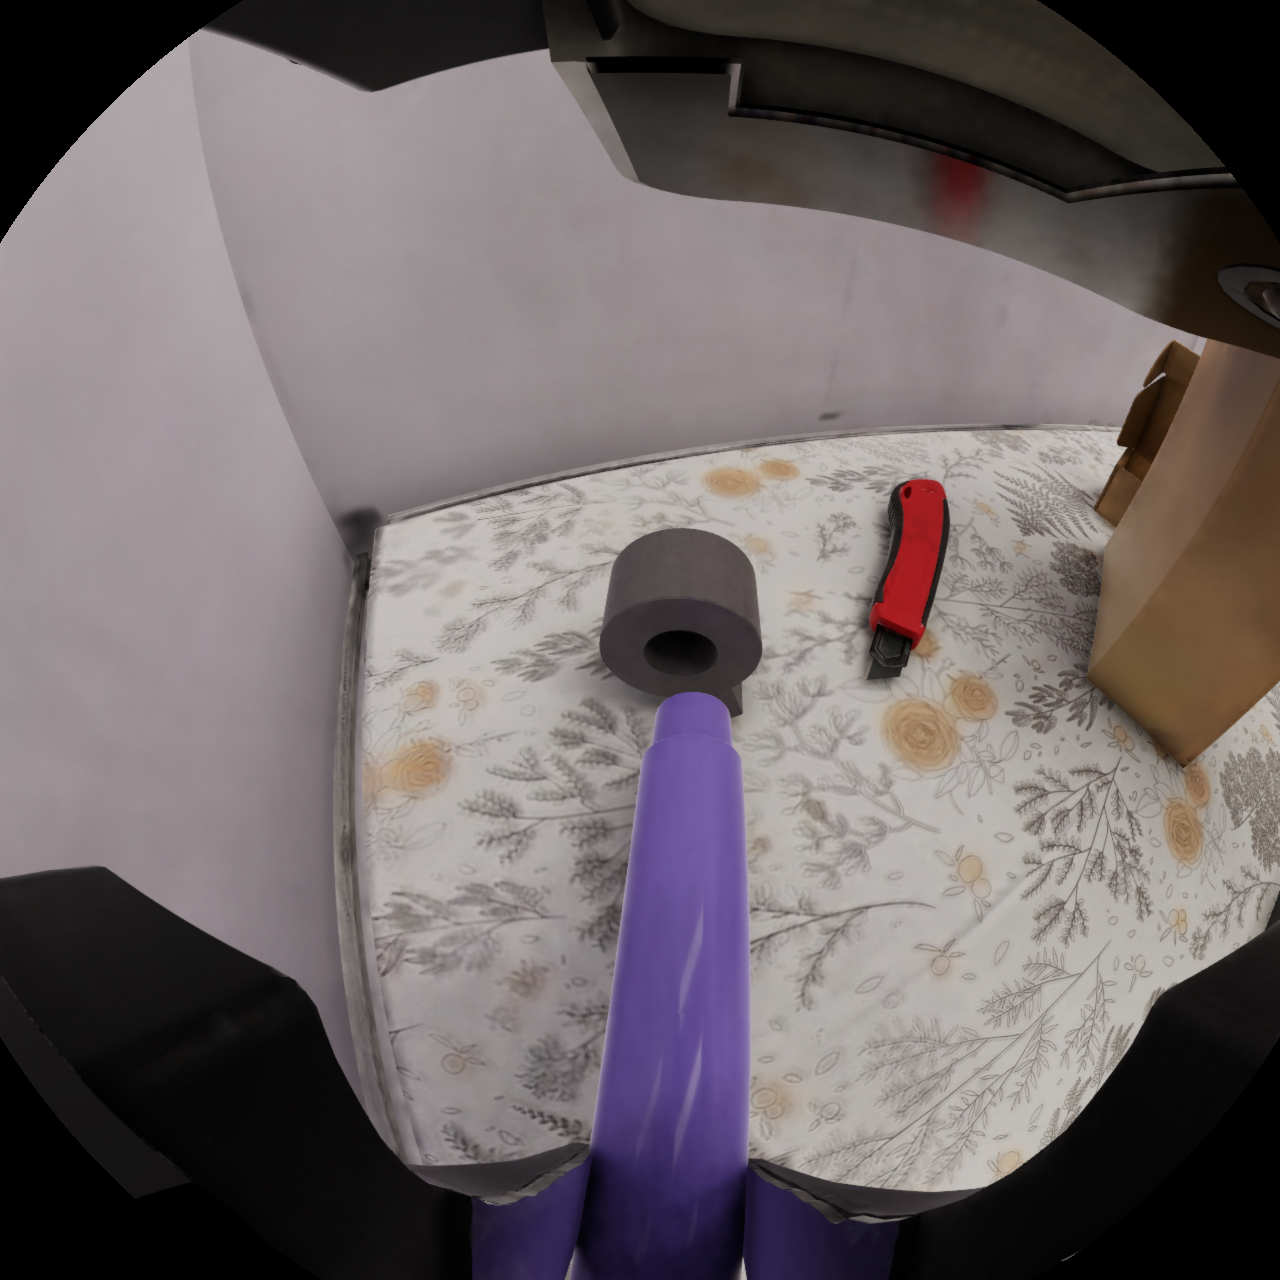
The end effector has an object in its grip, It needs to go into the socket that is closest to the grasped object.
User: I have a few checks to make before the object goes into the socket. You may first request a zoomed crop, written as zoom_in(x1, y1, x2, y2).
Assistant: zoom_in(490, 580, 910, 1000)
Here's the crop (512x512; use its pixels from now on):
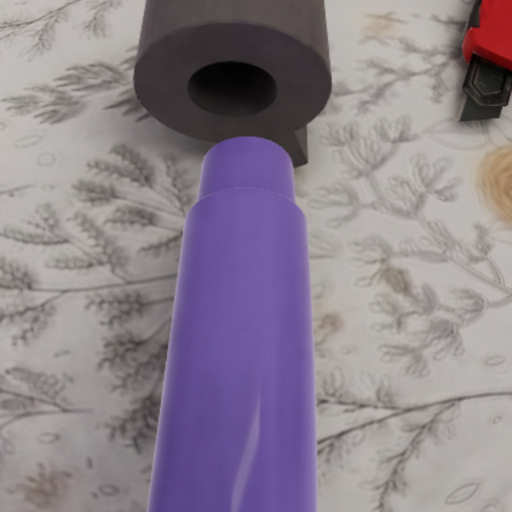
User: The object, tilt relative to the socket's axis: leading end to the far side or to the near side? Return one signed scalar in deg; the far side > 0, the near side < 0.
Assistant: +11
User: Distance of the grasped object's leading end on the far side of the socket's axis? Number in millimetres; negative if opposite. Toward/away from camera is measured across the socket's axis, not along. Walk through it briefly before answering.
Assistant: Leading end at (247, 165), socket at (232, 90)
Gap along the axis ≈ 24.5 mm
Pushed straight in, it lands at (248, 94)
Its miss has a component of 3.1 px to the far side
Scale that way ≈ 2.08 px/mm
Offset = 3.1 / 2.08 = 1.5 mm
So: +1.5
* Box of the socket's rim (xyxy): [187, 61, 277, 116]
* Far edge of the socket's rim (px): (231, 117)
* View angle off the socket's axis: 52°
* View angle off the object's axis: 48°
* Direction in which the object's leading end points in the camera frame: [0.09, -0.64, 0.76]
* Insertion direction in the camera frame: [0.08, -0.77, 0.63]
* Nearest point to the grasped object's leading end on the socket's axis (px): (229, 162)
